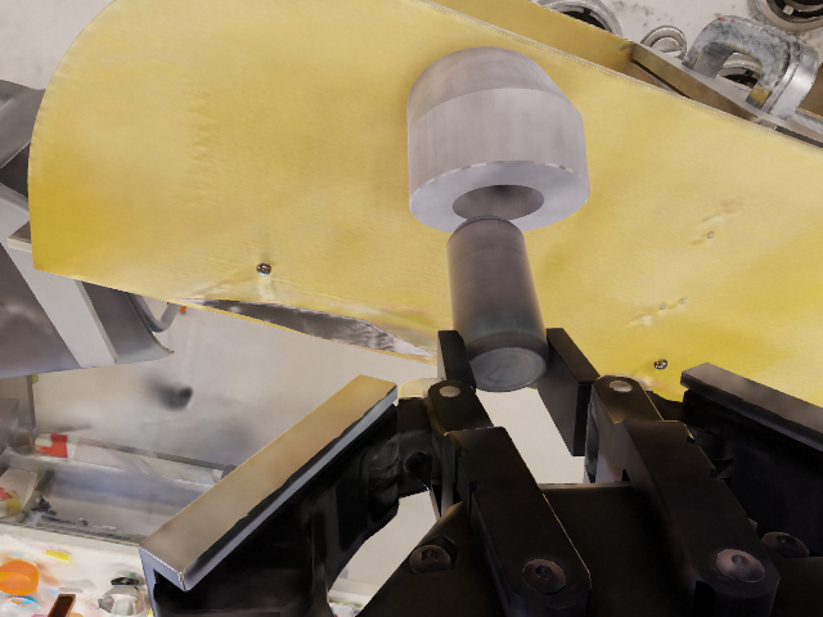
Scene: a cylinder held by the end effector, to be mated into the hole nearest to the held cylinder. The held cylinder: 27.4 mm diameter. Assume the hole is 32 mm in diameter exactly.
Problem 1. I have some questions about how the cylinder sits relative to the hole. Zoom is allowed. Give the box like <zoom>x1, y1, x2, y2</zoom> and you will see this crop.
<zoom>340, 170, 660, 490</zoom>
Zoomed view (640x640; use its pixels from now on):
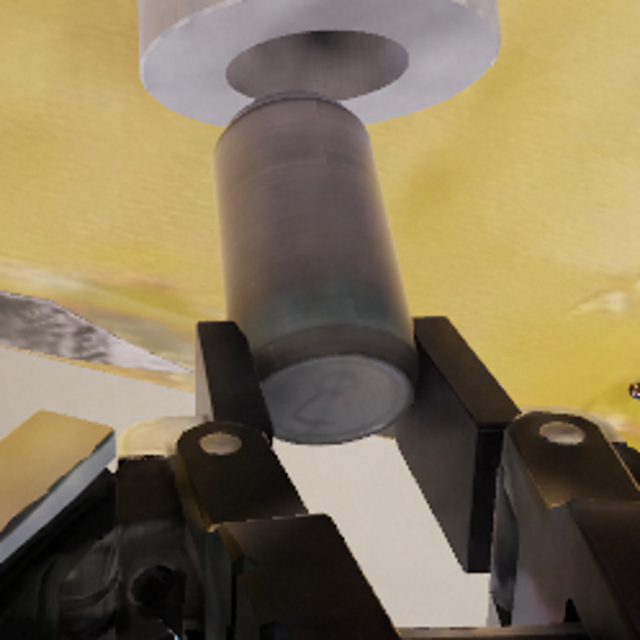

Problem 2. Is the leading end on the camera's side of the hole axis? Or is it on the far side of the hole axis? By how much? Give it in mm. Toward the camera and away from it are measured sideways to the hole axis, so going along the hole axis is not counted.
far side, 0.4 mm

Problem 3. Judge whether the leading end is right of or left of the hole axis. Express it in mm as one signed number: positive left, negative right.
+5.5

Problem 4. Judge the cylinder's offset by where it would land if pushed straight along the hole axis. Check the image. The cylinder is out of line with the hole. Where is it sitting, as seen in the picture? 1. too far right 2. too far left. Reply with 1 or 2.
2

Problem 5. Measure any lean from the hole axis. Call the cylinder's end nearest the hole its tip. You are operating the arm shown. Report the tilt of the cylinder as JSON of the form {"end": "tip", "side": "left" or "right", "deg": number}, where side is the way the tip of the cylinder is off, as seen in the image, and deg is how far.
{"end": "tip", "side": "left", "deg": 5}

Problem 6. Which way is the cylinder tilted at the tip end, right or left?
Left

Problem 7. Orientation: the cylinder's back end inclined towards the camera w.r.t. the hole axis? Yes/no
yes

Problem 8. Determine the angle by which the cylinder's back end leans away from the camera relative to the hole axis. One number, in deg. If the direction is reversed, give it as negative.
-27

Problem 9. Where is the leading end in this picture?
(288, 143)

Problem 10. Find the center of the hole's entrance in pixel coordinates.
(316, 70)

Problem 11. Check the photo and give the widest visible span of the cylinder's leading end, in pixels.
144 px

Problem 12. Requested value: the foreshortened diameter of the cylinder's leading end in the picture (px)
103 px

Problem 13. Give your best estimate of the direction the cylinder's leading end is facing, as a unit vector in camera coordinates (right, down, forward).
[-0.03, -0.76, 0.65]

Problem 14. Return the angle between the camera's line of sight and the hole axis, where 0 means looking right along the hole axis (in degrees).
67 deg

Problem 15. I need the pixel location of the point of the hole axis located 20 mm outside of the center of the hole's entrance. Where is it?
(322, 178)
